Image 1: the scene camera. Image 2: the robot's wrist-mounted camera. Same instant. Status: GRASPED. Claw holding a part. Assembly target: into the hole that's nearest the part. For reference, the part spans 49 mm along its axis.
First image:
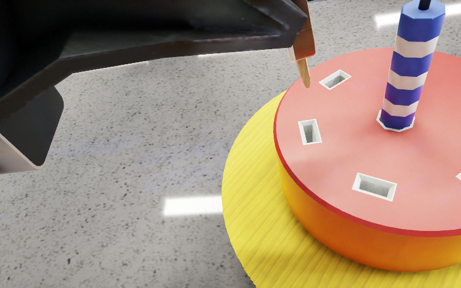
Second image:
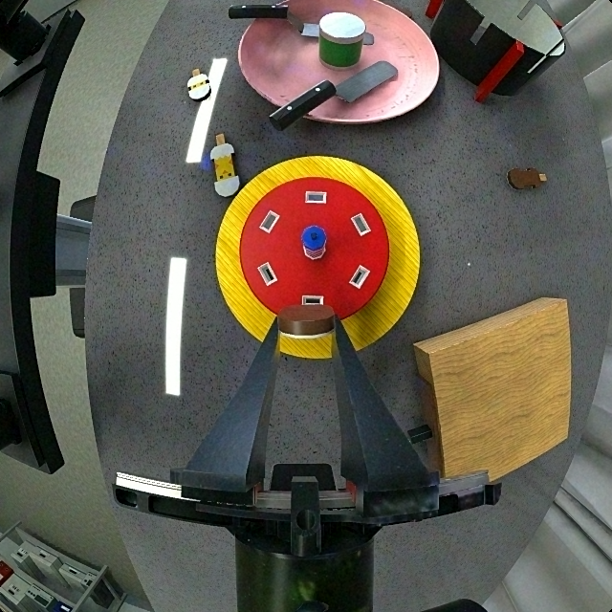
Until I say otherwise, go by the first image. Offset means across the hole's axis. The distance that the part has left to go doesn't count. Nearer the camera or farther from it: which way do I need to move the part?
Nearer the camera.
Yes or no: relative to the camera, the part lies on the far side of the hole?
Yes
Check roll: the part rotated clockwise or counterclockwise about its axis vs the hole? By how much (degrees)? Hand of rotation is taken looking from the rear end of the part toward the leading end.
counterclockwise, 3 deg
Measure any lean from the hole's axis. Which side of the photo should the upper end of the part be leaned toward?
The right.
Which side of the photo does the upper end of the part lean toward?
The left.
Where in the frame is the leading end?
(306, 82)
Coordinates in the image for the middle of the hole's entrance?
(309, 131)
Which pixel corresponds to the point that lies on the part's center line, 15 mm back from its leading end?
(298, 50)
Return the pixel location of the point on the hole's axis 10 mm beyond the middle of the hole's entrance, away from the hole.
(309, 115)
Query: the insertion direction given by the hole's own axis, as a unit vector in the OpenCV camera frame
[0.20, 0.63, 0.75]
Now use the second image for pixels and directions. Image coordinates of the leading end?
(308, 305)
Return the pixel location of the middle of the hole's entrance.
(312, 301)
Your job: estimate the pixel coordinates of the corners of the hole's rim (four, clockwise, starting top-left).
(304, 297), (321, 297), (321, 306), (303, 305)
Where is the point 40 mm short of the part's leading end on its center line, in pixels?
(305, 324)
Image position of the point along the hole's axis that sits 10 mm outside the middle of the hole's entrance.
(312, 302)
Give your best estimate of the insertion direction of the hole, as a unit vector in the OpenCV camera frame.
[0.03, -0.07, 1.00]
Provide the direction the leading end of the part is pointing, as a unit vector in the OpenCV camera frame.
[0.04, -0.21, 0.98]
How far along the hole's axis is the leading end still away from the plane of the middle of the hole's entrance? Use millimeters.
26.6 mm
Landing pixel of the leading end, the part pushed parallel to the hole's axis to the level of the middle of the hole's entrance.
(309, 302)
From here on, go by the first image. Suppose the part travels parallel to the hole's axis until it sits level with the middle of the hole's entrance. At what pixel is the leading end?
(307, 128)
